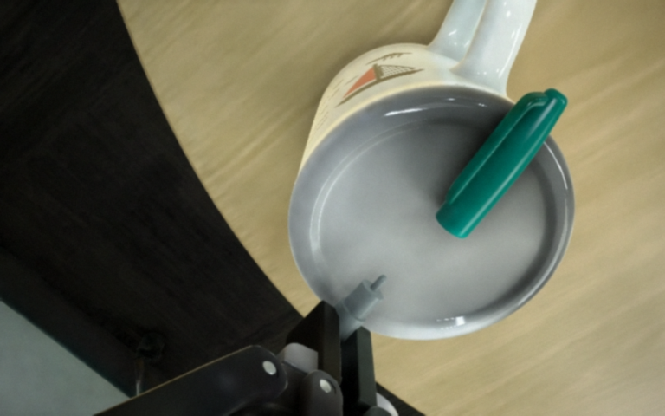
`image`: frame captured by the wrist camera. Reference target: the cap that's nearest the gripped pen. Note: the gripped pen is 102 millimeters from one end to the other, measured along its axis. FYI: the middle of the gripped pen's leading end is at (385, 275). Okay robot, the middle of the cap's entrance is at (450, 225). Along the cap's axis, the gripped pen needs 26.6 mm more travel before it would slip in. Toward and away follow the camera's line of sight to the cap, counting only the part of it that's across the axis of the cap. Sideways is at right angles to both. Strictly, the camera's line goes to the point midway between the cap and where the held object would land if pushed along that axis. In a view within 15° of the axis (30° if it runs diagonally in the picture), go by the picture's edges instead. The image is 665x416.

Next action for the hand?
Swing the gripped pen's back end 4.5° right and 10.6° to the far side, pivoting on its leading end. Move the gripped pen 0.61 cm right and 0.45 cm to the far side. Then slide it straight in.
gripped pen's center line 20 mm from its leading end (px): (347, 316)
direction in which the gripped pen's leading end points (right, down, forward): [0.63, -0.73, -0.26]
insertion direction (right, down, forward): [0.51, -0.75, -0.42]
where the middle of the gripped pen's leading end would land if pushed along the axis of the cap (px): (432, 217)
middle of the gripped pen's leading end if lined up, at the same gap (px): (403, 282)
